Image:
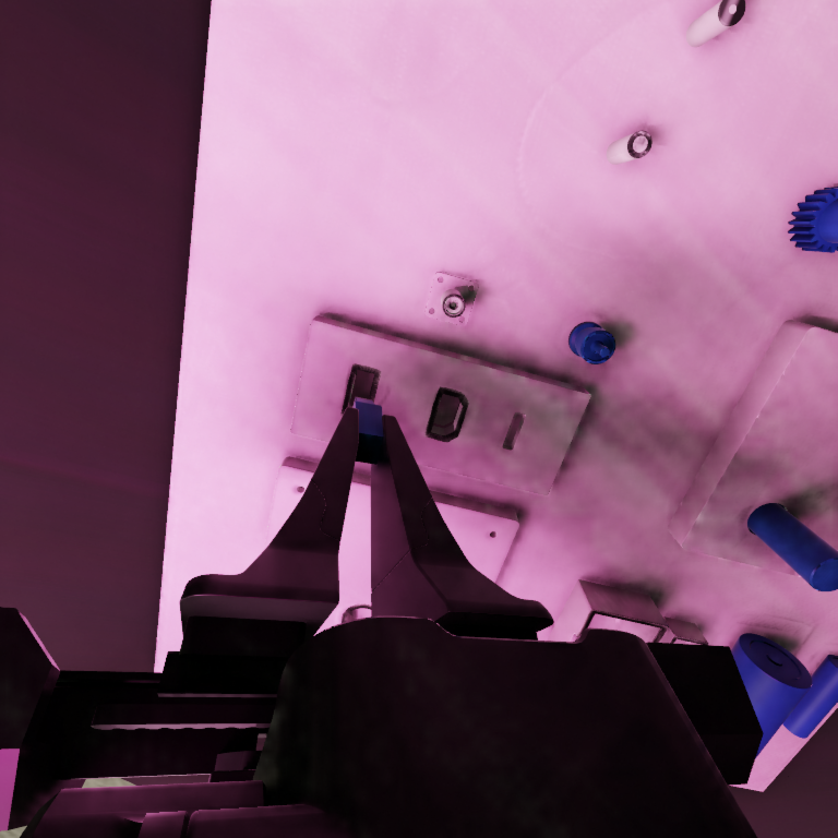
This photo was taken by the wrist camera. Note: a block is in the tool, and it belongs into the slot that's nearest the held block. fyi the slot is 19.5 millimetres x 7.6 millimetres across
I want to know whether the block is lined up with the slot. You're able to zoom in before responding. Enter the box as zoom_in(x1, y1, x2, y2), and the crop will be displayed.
zoom_in(300, 310, 440, 450)
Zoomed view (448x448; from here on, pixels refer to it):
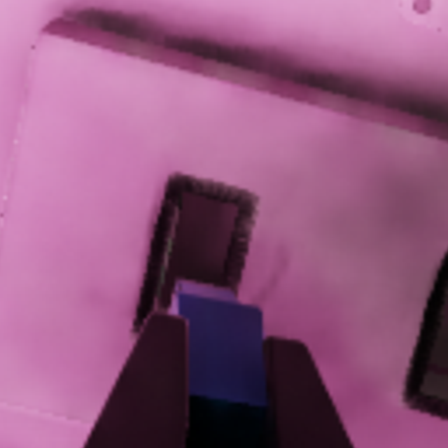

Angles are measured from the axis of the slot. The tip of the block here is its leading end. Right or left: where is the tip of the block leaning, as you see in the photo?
left

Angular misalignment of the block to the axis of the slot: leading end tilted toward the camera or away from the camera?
Away

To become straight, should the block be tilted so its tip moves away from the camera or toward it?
It should be tilted so its tip moves toward the camera.

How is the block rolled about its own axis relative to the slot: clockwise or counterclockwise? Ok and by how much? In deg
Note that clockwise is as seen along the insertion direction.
0 degrees

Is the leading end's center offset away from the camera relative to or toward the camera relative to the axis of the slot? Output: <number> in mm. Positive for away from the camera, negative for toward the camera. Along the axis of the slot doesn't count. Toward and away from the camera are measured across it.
3.1

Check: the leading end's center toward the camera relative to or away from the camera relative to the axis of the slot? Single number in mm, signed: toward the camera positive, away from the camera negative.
-3.1

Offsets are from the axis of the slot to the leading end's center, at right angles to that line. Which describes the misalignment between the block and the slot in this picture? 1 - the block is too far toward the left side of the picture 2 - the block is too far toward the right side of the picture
2

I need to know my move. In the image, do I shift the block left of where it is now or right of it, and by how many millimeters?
Left of it, 2.7 mm

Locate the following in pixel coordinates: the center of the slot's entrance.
(192, 269)

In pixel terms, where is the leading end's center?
(186, 359)

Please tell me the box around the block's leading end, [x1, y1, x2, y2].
[142, 278, 232, 436]

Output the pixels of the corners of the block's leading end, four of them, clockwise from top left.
(177, 278), (232, 288), (196, 436), (142, 427)

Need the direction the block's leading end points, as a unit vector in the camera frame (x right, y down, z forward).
[-0.22, -0.32, 0.92]

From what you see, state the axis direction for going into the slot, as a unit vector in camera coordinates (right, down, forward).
[0.00, -0.38, 0.92]

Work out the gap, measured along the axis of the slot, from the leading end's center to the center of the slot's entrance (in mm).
20.4

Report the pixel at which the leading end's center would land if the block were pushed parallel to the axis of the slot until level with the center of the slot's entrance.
(206, 297)

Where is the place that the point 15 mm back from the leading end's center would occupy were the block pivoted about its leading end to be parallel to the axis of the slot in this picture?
(169, 413)
